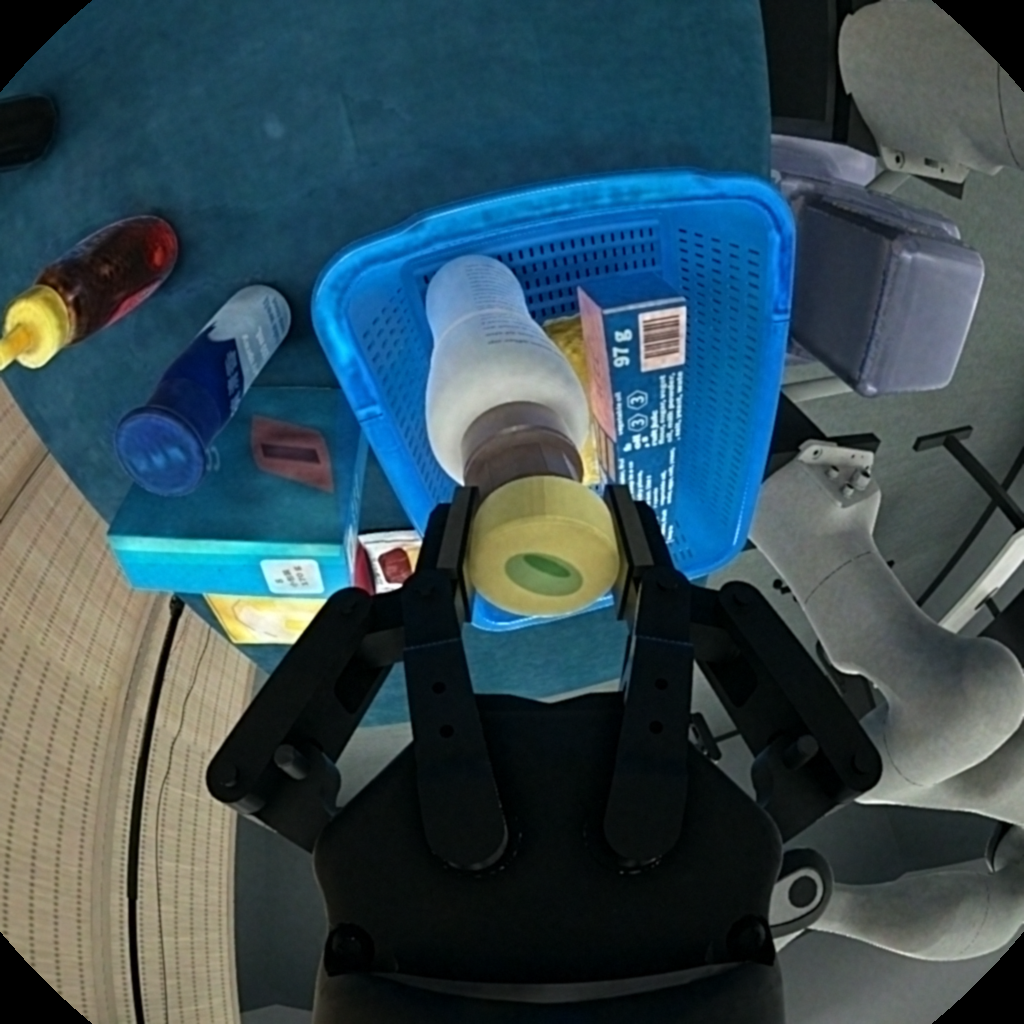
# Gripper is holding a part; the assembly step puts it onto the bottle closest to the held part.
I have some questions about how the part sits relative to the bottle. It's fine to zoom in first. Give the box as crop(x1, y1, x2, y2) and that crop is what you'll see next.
crop(390, 380, 640, 630)
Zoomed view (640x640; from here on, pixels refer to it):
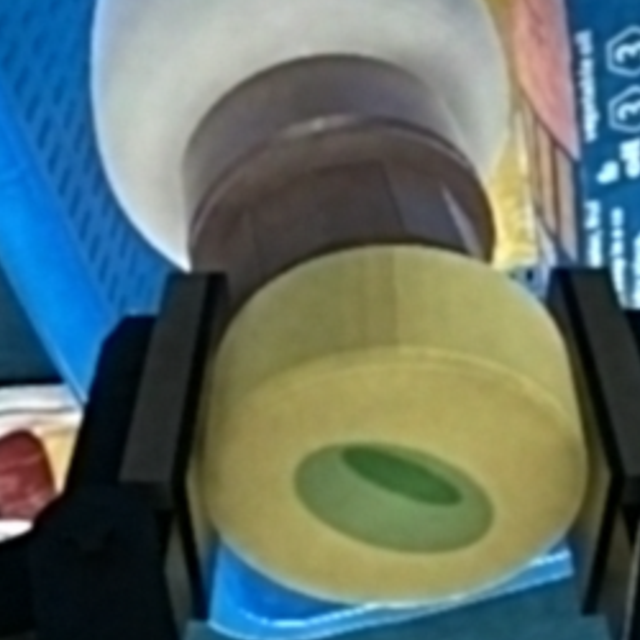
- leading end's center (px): [391, 380]
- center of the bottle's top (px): [367, 339]
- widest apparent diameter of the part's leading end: 351 px
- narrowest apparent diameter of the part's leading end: 255 px
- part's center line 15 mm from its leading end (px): [394, 479]
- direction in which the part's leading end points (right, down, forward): [0.02, -0.67, 0.75]
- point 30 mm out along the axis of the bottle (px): [420, 533]
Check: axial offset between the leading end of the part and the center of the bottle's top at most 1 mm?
no
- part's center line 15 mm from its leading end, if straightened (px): [419, 482]
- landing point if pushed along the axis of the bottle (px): [370, 305]
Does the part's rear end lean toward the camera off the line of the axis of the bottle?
yes
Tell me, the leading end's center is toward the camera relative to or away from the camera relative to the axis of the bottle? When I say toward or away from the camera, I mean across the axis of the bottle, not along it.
toward
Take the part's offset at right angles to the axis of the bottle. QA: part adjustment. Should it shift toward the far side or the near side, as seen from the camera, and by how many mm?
Far side, 5.6 mm
